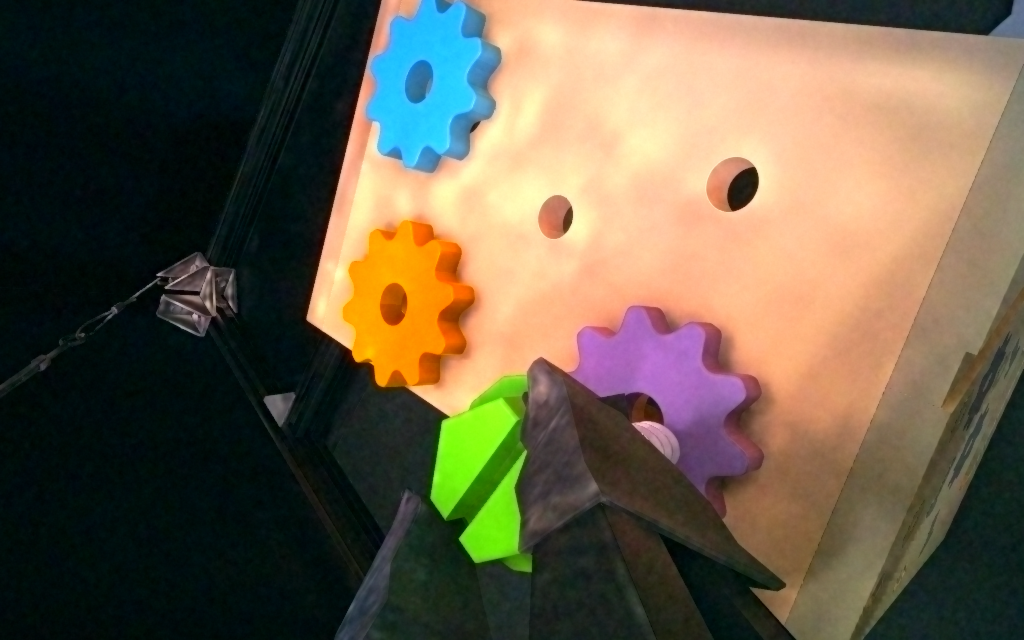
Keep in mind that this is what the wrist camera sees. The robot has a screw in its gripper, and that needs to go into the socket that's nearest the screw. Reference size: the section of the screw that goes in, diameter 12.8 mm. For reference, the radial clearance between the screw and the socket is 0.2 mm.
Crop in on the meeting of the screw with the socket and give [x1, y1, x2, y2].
[580, 360, 740, 520]
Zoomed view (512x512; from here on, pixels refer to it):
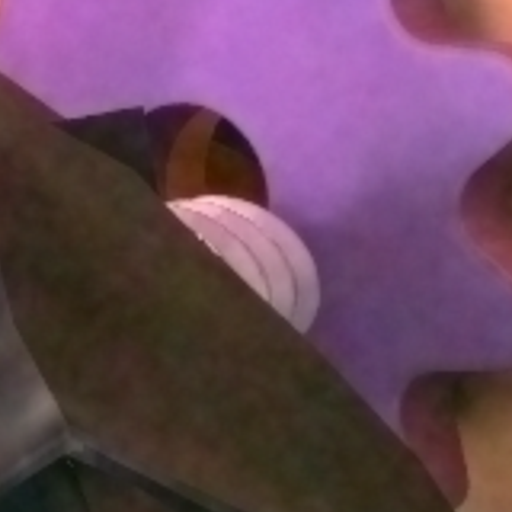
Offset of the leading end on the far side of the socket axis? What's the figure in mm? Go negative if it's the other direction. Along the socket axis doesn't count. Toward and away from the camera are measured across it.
-4.6
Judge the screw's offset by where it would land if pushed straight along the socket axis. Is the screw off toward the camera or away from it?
toward
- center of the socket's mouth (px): (184,196)
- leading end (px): (252,275)
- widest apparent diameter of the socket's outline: 186 px
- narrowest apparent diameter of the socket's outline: 157 px
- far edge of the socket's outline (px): (108,210)
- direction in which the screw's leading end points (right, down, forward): [0.62, 0.04, 0.79]
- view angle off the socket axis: 32 degrees
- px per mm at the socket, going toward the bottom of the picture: 13.9
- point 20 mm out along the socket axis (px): (26,219)
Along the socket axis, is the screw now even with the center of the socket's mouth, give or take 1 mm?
yes
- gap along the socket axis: 0.8 mm
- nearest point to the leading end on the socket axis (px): (178,196)
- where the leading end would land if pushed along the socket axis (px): (257,274)
